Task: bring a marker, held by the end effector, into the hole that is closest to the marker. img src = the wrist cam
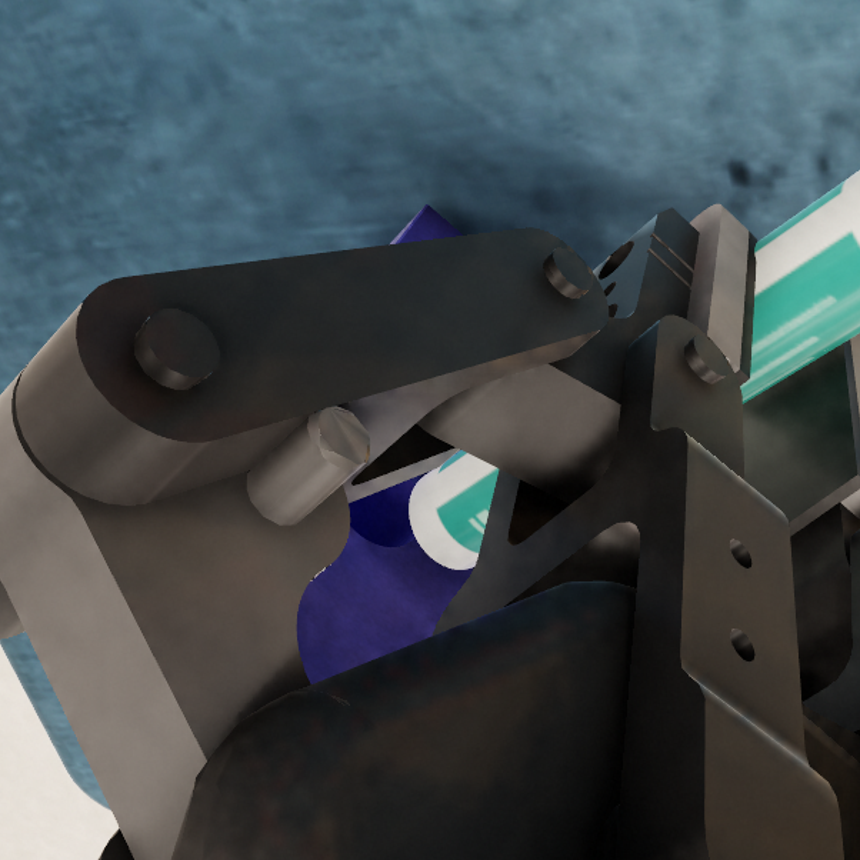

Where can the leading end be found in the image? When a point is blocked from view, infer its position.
(450, 520)
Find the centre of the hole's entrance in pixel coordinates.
(378, 498)
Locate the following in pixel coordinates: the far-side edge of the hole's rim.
(407, 474)
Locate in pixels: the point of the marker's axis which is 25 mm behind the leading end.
(542, 460)
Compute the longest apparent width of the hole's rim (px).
107
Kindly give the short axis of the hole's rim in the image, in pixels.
76
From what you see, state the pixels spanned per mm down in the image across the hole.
5.8
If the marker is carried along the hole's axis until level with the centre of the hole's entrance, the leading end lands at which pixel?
(410, 555)
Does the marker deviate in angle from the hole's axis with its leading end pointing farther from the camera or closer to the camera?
Farther
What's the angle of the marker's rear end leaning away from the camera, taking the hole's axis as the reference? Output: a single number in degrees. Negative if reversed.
-7
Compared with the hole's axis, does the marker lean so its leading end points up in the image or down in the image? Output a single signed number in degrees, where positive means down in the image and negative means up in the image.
-5
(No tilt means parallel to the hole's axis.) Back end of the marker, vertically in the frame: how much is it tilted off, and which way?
5°, down
